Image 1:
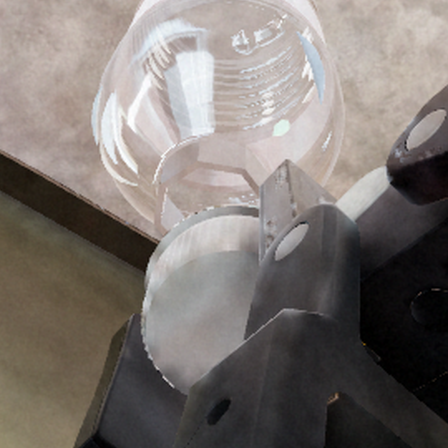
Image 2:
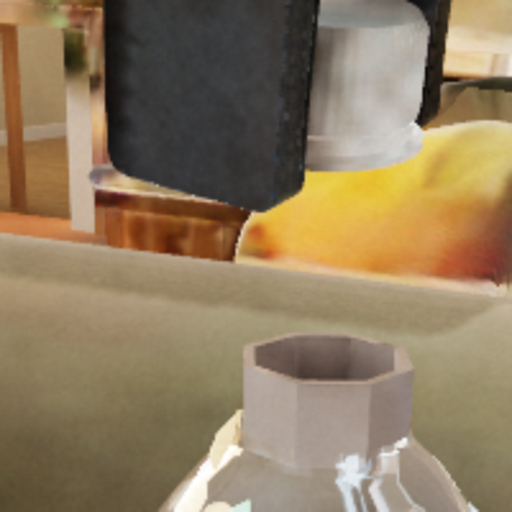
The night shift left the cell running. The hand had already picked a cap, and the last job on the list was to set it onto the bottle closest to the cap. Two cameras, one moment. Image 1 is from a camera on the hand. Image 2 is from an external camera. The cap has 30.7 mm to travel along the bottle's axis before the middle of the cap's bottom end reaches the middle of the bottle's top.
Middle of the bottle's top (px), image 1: [211, 214]
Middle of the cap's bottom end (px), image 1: [236, 290]
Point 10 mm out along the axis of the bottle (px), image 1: [209, 240]
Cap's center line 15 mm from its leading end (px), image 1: [234, 331]
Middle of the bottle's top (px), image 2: [327, 356]
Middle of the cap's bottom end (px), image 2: [300, 131]
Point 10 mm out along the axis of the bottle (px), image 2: [330, 286]
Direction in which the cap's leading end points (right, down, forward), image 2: [-0.12, 0.86, 0.50]
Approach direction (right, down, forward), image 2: [-0.06, 0.94, 0.33]
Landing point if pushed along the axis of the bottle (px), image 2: [293, 366]
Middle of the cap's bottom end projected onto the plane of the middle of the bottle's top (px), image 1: [239, 199]

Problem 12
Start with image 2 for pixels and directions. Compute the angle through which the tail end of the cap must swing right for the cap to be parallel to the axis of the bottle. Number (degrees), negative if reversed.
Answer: -2.6

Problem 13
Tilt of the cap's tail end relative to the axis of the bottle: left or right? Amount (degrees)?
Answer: Right, 2.6°

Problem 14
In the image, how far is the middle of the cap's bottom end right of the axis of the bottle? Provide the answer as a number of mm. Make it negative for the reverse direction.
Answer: -4.5

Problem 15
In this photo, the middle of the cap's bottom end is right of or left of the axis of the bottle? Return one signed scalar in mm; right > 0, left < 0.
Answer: -4.5

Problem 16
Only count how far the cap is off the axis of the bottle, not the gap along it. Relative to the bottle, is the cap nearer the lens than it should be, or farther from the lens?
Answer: Nearer

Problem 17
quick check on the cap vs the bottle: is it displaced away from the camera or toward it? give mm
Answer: toward the camera, 4.6 mm

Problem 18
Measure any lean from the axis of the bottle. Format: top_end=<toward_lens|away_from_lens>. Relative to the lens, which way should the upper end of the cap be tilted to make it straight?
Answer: top_end=away_from_lens

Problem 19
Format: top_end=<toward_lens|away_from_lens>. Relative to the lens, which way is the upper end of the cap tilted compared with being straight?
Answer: top_end=toward_lens

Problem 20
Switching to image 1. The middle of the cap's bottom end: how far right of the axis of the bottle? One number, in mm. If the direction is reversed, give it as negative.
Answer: 5.3

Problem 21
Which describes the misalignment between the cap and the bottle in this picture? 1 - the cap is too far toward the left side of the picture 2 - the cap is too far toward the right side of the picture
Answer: 2
